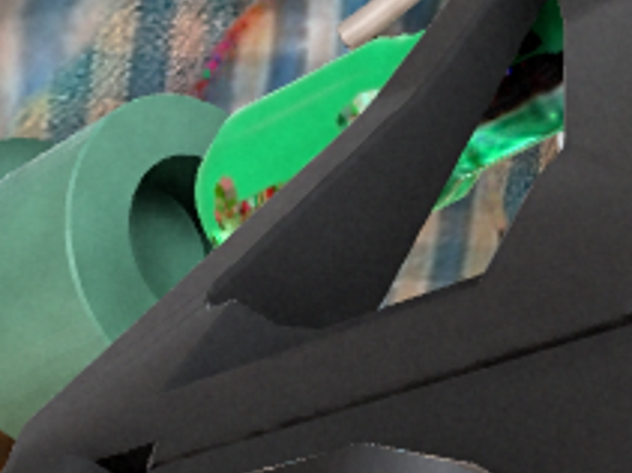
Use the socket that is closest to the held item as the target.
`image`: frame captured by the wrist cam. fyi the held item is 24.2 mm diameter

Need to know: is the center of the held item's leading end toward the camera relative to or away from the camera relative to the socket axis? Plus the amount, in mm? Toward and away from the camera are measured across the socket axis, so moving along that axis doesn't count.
toward, 6 mm
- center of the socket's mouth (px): (197, 234)
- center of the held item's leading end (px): (242, 207)
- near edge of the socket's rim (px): (136, 265)
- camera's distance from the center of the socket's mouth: 19.7 cm
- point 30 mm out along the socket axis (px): (336, 162)
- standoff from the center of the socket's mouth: 16 mm
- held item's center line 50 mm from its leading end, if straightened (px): (513, 67)
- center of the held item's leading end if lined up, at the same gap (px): (269, 197)
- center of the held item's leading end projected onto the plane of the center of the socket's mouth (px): (169, 245)
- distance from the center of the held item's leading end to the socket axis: 6 mm
